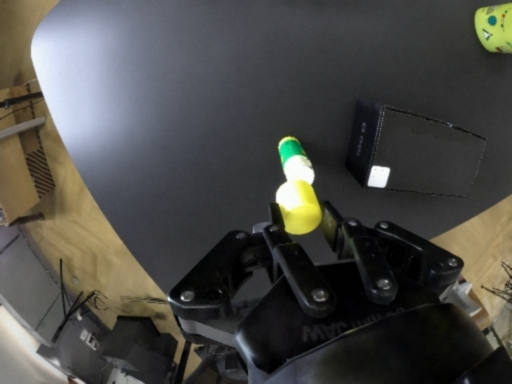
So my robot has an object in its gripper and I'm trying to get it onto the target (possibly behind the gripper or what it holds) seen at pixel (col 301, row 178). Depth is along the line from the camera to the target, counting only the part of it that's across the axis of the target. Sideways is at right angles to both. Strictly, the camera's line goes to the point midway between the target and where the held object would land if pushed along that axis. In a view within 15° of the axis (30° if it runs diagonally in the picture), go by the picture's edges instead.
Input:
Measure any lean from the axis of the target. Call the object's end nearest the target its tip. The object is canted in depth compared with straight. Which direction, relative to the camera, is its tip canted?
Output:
Toward the camera

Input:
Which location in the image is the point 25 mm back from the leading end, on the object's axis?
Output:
x=300, y=216

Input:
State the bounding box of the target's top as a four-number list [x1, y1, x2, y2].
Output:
[287, 165, 314, 190]

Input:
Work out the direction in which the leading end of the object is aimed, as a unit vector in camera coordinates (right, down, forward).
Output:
[-0.03, -0.59, 0.81]

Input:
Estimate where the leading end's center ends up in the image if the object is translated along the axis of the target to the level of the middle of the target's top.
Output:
x=290, y=178

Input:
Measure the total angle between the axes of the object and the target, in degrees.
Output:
10.3 deg
